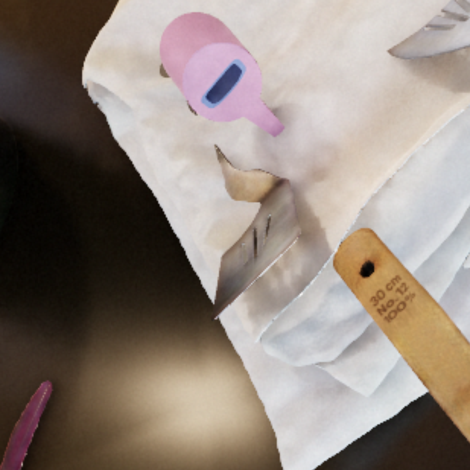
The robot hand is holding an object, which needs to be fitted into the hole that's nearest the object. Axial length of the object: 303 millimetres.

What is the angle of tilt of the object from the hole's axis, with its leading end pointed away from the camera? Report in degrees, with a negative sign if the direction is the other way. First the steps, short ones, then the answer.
Leading end at [349, 244]
50 mm back along its center line: [411, 319]
If it were straight, that would be at [415, 329]
The difference has a component of 8.9 px toward the camera
At about 1.29 px/mm, that's 8.9 / 1.29 = 6.9 mm
Its back end leans asin(6.9 / 50) = 8° that way, so its leading end points away from the camera
So: 8
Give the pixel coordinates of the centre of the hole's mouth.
[224, 84]
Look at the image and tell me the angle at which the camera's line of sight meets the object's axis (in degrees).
43°
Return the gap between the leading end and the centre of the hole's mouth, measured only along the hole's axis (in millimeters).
124.6 mm
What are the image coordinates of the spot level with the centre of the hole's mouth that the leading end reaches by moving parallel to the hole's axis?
[225, 85]
